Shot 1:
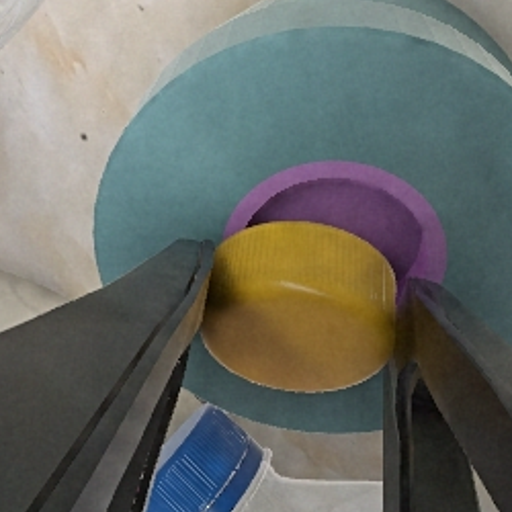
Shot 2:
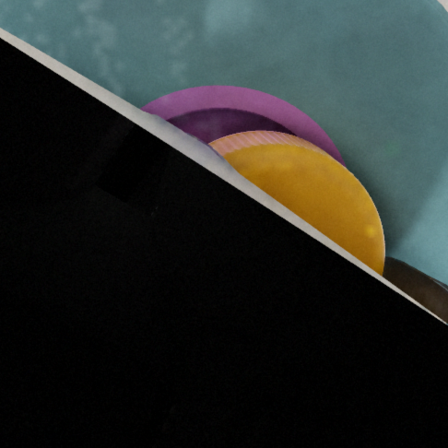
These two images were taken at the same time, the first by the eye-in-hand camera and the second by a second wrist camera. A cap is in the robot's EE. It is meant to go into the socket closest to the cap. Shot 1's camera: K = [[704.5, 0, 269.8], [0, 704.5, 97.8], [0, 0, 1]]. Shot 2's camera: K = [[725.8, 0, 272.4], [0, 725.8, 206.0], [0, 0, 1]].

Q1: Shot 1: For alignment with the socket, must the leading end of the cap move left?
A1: no

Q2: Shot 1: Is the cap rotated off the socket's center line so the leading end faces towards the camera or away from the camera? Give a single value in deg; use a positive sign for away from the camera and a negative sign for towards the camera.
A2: -16.2

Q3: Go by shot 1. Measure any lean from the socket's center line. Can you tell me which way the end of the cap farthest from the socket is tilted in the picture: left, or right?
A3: Left

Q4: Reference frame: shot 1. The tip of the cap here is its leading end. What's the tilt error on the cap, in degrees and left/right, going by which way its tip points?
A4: 3.7° right

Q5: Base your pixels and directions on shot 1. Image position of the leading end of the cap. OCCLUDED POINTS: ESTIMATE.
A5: (300, 282)

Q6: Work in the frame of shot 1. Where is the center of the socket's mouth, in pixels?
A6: (332, 259)

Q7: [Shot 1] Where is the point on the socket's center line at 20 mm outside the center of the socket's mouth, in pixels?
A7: (337, 347)

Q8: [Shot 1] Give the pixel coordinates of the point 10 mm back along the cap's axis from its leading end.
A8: (295, 339)

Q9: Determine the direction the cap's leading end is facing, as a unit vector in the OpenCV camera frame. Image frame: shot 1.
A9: [0.10, -0.64, 0.76]

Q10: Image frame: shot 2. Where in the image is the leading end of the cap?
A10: (258, 240)

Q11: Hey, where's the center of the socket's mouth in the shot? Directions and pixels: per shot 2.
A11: (221, 212)

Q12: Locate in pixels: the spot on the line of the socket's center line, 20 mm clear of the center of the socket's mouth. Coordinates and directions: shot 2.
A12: (215, 292)

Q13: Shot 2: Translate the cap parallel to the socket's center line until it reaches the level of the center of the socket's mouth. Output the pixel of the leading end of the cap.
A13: (258, 222)

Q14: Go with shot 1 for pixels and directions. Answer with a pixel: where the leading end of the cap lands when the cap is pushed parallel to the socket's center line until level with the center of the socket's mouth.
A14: (300, 262)
